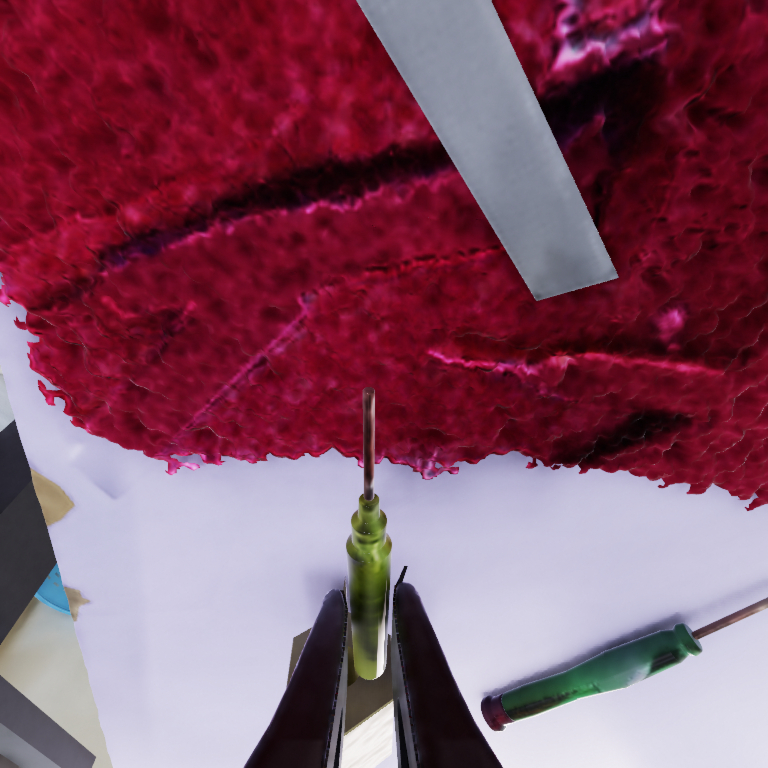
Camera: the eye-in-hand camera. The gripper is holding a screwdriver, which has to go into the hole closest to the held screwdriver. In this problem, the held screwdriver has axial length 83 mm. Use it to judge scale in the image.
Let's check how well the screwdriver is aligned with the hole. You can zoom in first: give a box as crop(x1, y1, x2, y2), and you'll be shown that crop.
crop(230, 508, 490, 768)
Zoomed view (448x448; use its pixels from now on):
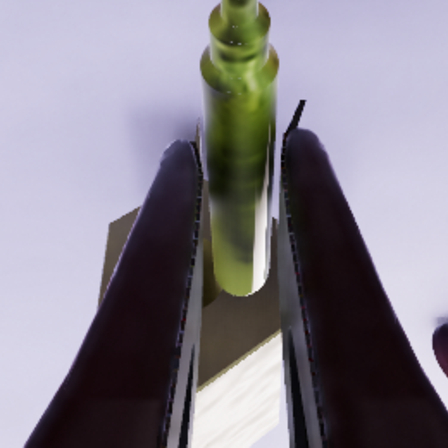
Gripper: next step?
Move the screwdriver 8 mm left and 9 mm away from the camera. Then slide it straight in.
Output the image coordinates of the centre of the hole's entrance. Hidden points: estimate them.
x=190, y=273
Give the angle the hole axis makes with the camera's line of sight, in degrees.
24 deg
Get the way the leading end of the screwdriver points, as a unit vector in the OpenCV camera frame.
[-0.01, 0.84, 0.55]
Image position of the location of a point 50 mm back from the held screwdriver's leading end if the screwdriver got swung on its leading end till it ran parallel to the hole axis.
x=235, y=45
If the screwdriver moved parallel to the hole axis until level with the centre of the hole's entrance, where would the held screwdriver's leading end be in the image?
x=243, y=325
